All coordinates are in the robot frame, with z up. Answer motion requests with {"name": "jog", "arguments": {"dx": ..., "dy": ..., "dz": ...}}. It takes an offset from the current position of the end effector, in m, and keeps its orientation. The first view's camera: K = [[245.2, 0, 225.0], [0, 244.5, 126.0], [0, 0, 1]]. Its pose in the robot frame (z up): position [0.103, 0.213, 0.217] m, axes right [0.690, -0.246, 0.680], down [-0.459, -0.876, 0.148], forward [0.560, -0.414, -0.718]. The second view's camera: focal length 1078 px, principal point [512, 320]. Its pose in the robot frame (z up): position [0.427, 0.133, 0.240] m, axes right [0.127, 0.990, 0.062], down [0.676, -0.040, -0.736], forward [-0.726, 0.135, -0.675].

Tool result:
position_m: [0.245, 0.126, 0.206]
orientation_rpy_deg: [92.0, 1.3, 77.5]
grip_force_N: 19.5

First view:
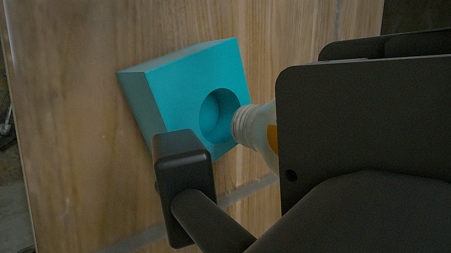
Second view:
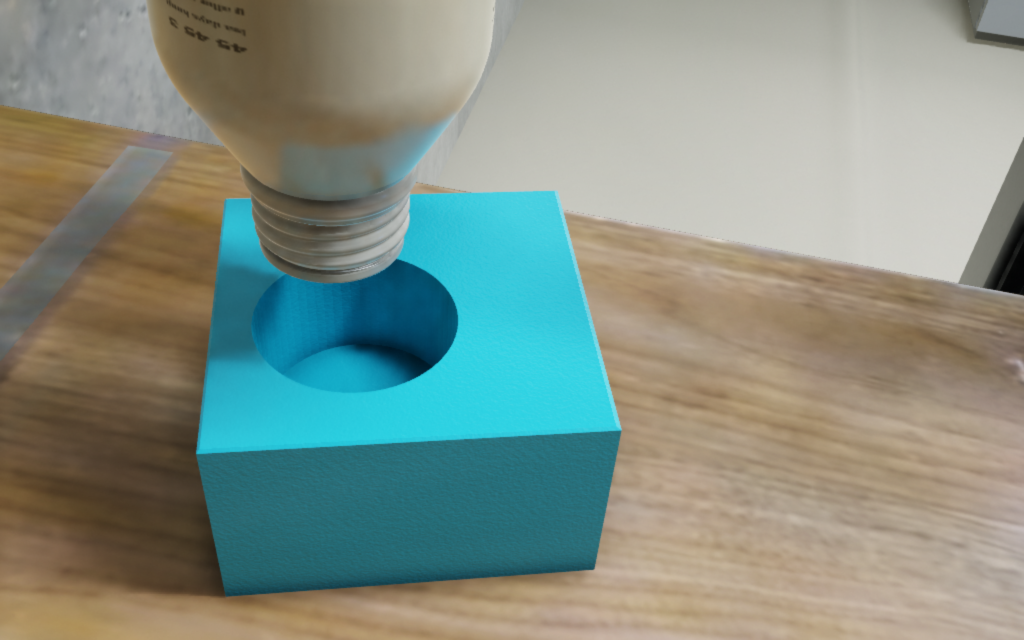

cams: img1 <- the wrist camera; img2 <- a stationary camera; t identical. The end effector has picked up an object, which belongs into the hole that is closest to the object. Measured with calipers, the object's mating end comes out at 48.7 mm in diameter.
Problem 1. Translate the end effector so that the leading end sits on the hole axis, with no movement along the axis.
{"name": "jog", "arguments": {"dx": -0.001, "dy": 0.005, "dz": 0.000}}
